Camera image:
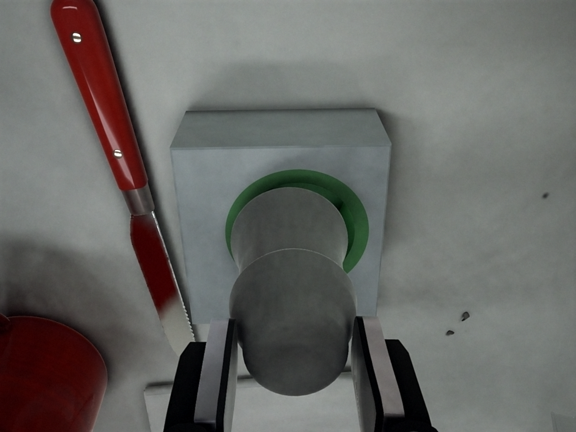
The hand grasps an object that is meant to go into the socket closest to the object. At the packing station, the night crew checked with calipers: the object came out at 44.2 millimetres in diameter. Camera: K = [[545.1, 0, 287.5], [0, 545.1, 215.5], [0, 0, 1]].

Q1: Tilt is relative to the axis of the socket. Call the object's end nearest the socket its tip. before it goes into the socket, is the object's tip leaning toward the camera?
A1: no
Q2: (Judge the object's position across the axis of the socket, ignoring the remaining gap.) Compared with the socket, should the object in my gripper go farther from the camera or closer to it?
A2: It should go farther from the camera.
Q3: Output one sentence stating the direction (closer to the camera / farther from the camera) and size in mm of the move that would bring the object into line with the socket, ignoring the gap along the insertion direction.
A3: Move it 7 mm farther from the camera.
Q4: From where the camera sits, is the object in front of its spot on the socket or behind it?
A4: in front
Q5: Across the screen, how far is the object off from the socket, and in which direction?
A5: 3 mm to the left
